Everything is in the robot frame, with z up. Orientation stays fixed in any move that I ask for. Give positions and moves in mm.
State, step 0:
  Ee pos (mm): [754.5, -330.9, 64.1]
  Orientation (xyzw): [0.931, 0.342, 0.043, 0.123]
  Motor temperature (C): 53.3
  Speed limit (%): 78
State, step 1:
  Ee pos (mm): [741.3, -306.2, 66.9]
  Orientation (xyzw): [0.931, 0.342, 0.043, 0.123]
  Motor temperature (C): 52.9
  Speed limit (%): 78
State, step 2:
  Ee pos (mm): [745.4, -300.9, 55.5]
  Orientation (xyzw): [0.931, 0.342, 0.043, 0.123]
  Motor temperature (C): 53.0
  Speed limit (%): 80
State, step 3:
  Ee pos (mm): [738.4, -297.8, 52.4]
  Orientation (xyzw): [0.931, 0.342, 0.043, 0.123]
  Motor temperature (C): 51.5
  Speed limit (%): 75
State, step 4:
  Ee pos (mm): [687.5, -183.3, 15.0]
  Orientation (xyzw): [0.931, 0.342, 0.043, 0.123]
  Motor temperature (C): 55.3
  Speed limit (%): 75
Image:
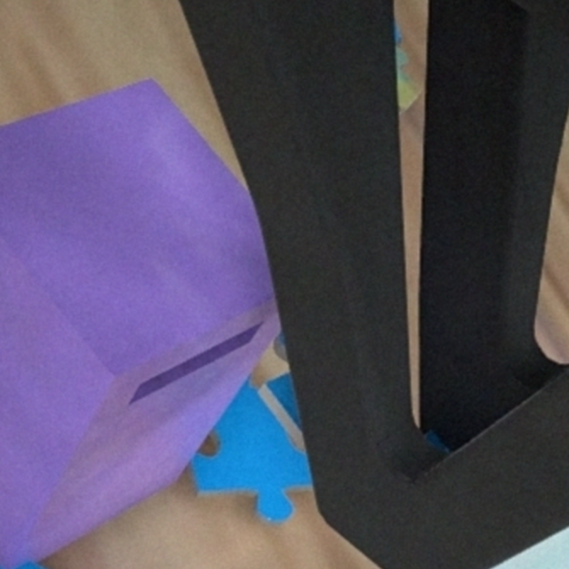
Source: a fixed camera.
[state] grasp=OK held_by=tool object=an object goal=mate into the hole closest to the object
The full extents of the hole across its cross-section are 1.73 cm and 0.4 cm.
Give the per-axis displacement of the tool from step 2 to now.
[-57.9, 117.6, -40.5]

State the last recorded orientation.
[0.931, 0.342, 0.043, 0.123]
